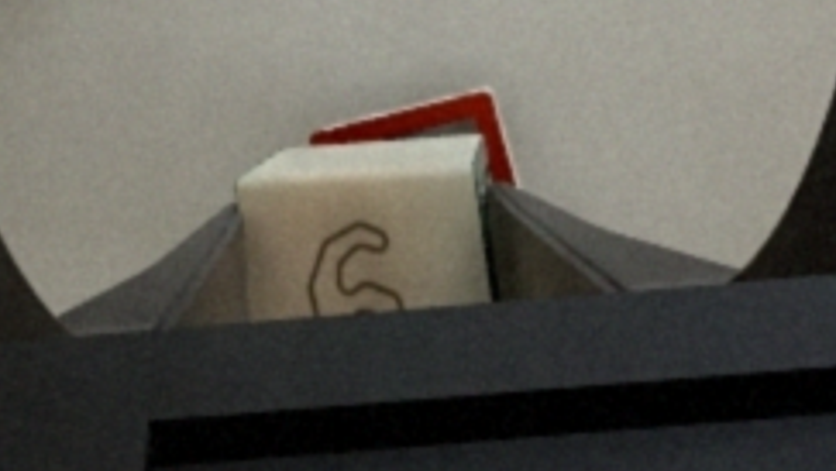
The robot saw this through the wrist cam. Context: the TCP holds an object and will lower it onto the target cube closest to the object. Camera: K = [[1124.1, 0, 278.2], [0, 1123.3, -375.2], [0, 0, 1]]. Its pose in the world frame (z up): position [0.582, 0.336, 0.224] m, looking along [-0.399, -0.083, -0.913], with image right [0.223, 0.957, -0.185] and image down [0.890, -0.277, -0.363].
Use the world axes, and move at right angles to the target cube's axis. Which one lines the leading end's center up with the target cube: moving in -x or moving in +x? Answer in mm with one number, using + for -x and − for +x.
+3.0

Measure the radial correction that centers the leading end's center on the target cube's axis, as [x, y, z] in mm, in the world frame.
[-3.0, 4.4, 0.0]

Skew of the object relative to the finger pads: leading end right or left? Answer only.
right

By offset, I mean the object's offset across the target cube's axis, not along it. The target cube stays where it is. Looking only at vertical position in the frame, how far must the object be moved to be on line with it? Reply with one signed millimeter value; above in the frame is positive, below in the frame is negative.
+3.9 mm

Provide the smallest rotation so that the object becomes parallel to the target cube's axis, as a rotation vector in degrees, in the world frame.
[-3, -4, 0]

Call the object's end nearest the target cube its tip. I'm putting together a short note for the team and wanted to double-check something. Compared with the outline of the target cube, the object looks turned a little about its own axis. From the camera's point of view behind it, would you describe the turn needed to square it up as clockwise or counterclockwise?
Counterclockwise

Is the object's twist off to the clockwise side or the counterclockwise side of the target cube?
clockwise

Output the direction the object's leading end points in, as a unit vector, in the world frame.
[-0.06, 0.05, -1.00]

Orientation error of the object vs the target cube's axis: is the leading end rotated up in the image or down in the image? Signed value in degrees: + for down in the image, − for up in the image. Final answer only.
-4
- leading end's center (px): [395, 251]
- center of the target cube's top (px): [423, 215]
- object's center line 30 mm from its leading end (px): [366, 307]
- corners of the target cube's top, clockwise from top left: [306, 133], [490, 88], [551, 303], [353, 349]
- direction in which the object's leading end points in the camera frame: [0.21, 0.29, 0.93]
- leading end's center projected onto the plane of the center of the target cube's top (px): [400, 243]
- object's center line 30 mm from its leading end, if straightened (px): [373, 287]
